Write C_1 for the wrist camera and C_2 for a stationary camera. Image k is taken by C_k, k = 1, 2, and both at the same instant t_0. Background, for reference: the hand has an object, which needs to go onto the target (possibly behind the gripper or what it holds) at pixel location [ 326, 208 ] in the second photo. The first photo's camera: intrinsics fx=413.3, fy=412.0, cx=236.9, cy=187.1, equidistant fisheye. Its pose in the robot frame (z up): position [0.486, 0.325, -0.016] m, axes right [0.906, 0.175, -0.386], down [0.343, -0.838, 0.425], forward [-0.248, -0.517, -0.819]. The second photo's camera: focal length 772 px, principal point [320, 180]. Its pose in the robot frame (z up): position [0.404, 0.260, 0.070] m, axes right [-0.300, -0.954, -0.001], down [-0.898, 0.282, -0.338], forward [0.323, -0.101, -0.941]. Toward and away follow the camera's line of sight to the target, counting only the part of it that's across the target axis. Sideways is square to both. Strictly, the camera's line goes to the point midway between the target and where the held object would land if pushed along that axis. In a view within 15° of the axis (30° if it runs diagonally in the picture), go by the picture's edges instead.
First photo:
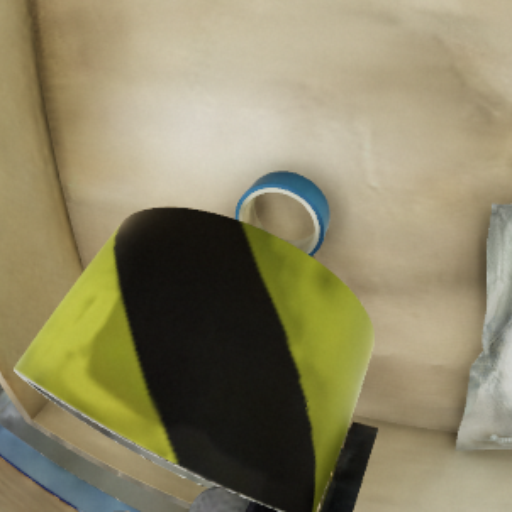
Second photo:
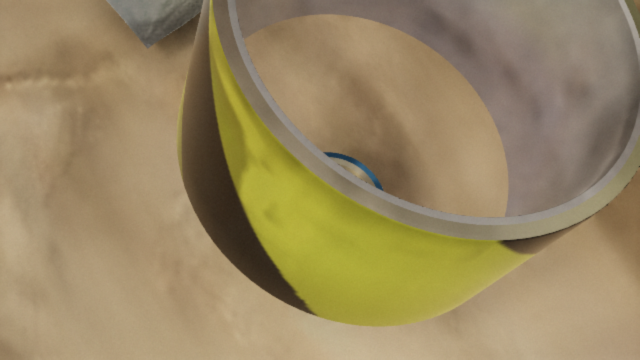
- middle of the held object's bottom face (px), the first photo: [235, 307]
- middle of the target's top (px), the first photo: [278, 226]
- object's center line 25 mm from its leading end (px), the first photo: [199, 376]
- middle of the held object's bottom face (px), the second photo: [359, 149]
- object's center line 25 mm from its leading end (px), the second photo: [395, 95]
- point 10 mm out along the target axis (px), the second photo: [326, 197]
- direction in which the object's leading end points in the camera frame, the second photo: [-0.27, 0.42, 0.87]
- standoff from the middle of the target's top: 3.72 cm
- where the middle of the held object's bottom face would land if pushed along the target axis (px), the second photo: [352, 198]
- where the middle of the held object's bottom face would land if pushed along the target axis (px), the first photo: [274, 243]
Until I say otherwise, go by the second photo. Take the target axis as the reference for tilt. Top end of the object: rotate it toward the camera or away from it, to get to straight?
Toward
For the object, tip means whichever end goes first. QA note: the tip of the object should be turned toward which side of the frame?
Right
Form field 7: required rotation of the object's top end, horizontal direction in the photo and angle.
Left, 15°
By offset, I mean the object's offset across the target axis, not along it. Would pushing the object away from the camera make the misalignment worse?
Yes
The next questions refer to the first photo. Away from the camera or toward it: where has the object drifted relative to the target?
Away from it
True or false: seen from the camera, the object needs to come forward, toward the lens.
True
